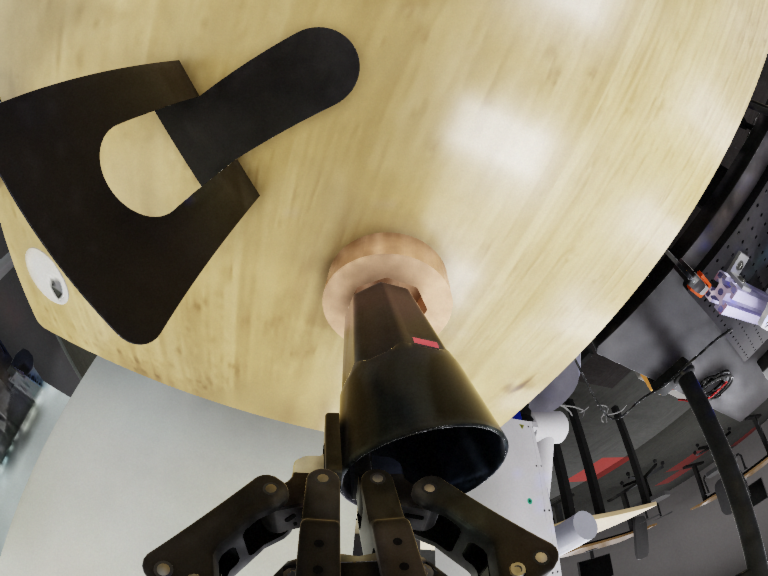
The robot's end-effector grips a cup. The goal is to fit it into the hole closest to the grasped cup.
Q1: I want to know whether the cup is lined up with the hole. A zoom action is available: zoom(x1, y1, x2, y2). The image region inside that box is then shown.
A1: zoom(210, 176, 610, 576)
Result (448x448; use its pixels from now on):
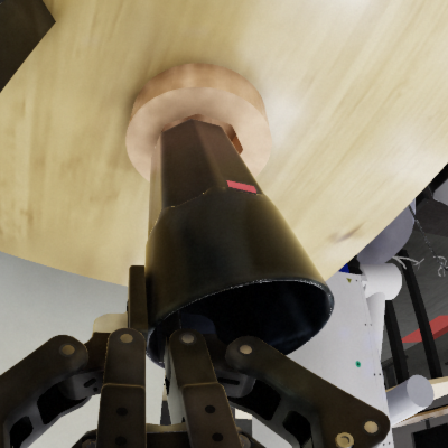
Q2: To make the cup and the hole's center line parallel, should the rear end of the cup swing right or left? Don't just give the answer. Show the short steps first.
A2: Leading end at (192, 153)
50 mm back along its center line: (206, 204)
If it were straight, that would be at (189, 214)
The difference has a component of 16.5 px right
At about 1.83 px/mm, that's 16.5 / 1.83 = 9.0 mm
Its rear end leans asin(9.0 / 50) = 10° that way, so its leading end points left
So: left
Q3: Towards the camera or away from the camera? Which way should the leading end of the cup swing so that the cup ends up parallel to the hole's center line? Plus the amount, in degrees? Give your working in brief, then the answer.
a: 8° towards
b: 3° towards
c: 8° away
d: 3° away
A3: If it were straight, the cup would be seen about 43° from end-on
It's seen about 35° from end-on
Its rear end leans 43 - 35 = 8° towards the camera, so its leading end points away from the camera
So: a
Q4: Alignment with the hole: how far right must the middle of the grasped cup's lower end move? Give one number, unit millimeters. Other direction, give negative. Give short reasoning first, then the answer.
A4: Leading end at (192, 153), hole at (198, 149)
Gap along the axis ≈ 7.8 mm
Pushed straight in, it lands at (192, 145)
Its miss has a component of 6.3 px left
Scale that way ≈ 1.5 px/mm
Offset = 6.3 / 1.5 = 4.2 mm
So: 4.2
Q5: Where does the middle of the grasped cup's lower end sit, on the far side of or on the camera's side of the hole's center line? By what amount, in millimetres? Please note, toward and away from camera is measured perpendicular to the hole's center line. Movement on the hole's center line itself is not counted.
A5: 3.2 mm to the camera's side
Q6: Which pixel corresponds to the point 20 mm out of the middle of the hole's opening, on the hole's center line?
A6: (198, 170)
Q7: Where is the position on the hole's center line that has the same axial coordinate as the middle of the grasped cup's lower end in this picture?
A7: (198, 157)
